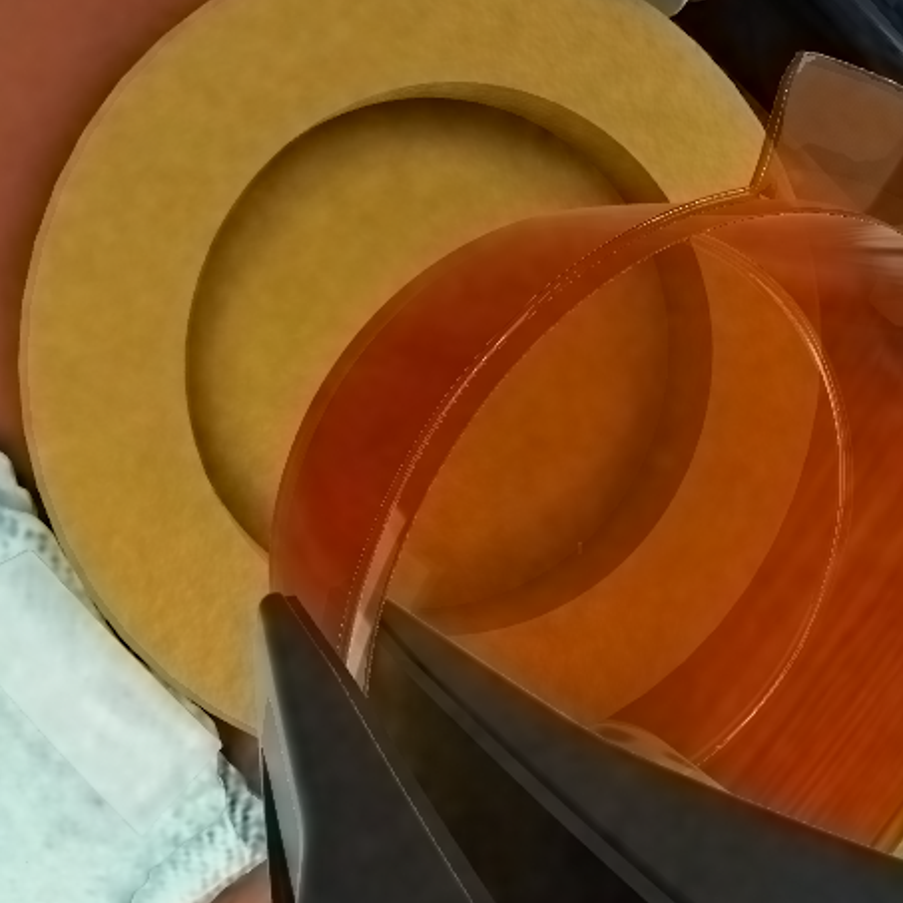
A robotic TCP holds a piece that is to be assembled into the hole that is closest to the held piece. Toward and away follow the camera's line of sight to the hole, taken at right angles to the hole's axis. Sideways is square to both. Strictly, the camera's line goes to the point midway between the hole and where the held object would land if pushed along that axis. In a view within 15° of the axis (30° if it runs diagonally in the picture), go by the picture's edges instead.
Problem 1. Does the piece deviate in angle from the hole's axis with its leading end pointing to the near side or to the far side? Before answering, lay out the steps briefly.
If it were straight, the piece would be seen about 30° from end-on
It's seen about 35° from end-on
Its tail end leans 35 - 30 = 5° to the far side, so its leading end points to the near side
So: Near side
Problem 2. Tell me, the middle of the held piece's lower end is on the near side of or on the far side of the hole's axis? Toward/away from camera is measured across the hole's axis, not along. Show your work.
Leading end at (597, 542), hole at (471, 364)
Gap along the axis ≈ 38.6 mm
Pushed straight in, it lands at (490, 485)
Its miss has a component of 62.8 px to the far side
Scale that way ≈ 5.96 px/mm
Offset = 62.8 / 5.96 = 10.5 mm
So: Far side
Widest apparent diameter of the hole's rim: 555 px
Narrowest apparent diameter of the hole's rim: 523 px
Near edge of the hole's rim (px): (207, 252)
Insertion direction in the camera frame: [-0.30, -0.01, 0.95]
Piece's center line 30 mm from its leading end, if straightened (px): (728, 609)
